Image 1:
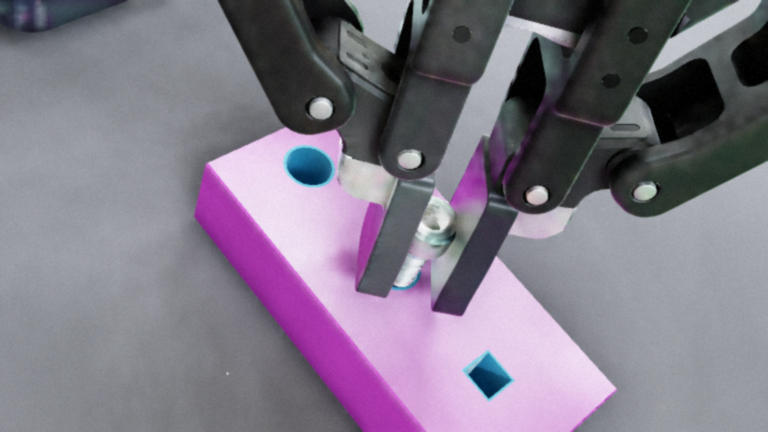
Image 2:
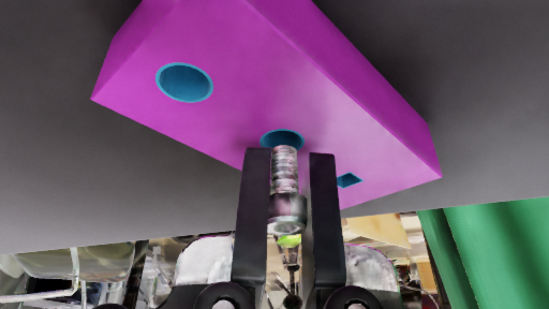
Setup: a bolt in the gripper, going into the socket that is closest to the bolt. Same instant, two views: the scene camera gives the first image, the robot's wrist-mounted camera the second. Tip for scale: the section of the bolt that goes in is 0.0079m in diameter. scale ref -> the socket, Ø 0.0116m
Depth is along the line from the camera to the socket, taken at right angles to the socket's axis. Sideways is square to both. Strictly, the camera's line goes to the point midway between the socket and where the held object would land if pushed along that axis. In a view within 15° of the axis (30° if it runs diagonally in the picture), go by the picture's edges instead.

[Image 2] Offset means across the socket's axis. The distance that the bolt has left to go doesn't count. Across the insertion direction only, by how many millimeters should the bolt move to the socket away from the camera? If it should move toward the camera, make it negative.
-2.7 mm
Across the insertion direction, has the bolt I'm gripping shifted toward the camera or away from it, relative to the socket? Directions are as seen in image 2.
It has shifted away from the camera.
